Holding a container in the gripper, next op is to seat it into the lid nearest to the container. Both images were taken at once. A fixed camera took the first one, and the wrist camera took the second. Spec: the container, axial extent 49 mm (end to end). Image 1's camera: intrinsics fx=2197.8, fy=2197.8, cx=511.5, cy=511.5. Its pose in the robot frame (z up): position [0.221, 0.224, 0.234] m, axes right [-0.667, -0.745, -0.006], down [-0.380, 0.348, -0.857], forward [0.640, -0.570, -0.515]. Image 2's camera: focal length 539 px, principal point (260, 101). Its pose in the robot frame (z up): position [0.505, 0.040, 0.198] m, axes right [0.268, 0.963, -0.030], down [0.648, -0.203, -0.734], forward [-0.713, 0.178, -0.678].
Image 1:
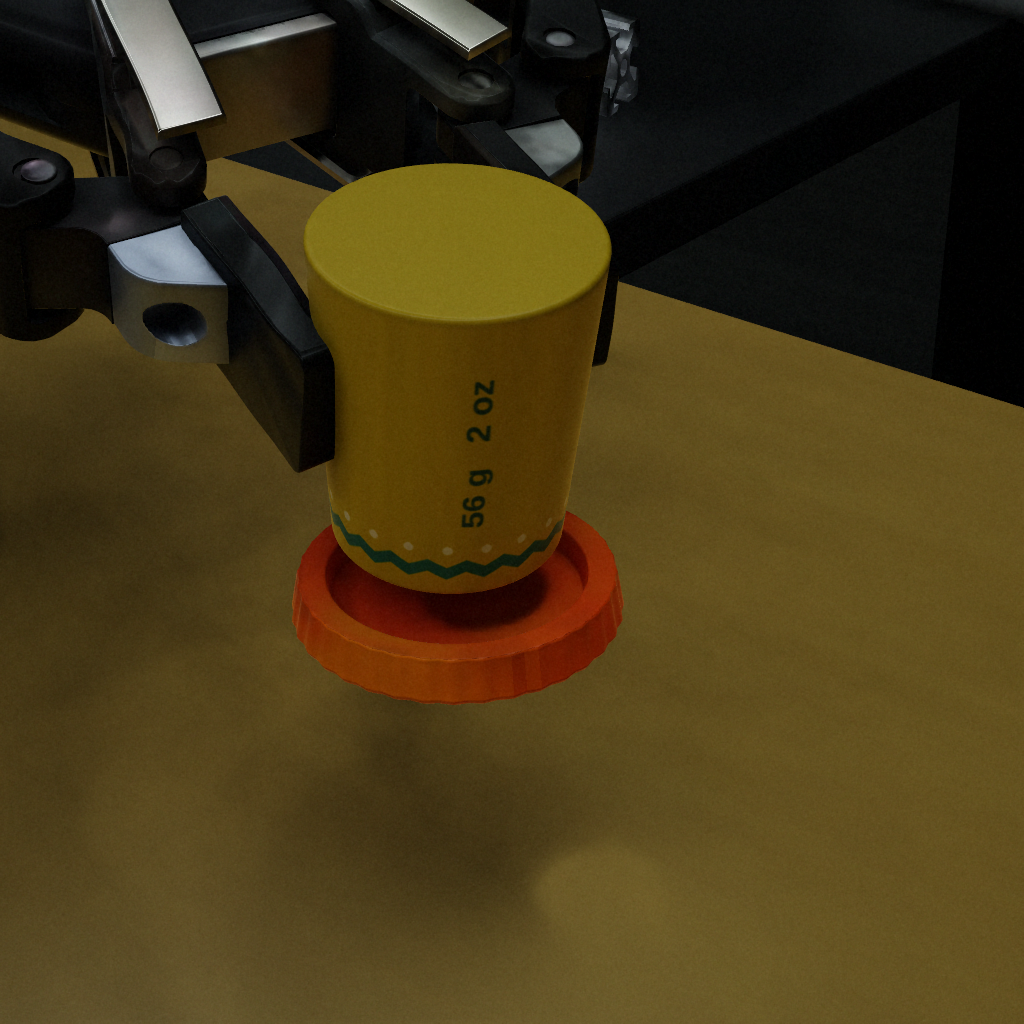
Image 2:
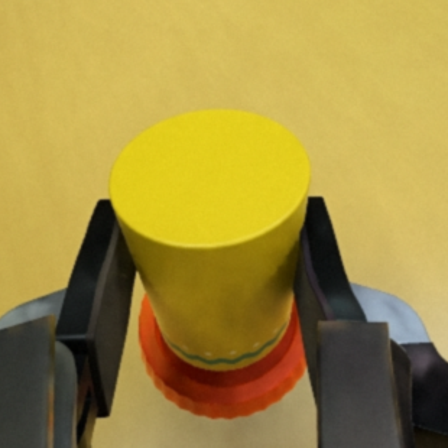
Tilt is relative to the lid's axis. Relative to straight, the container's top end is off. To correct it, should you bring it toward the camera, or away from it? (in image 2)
toward
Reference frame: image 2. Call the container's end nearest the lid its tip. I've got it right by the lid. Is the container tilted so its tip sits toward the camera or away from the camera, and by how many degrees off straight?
Tip toward the camera, 7°
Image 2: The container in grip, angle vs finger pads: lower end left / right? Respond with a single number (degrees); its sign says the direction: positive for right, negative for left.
3
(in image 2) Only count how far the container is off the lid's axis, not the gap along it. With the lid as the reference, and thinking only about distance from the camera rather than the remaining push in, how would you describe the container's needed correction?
Further from the camera
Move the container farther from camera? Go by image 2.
Yes
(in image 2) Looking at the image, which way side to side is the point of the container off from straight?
Left
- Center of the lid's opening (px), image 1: (457, 568)
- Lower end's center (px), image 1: (447, 521)
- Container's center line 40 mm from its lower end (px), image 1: (455, 293)
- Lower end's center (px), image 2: (225, 306)
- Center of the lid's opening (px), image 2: (226, 309)
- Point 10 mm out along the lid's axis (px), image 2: (223, 291)
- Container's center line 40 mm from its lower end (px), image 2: (213, 197)
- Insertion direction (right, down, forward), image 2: [0.03, 0.73, 0.68]
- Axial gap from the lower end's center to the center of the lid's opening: 6.9 mm
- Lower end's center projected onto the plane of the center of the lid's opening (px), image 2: (227, 318)
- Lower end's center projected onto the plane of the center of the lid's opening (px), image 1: (448, 560)
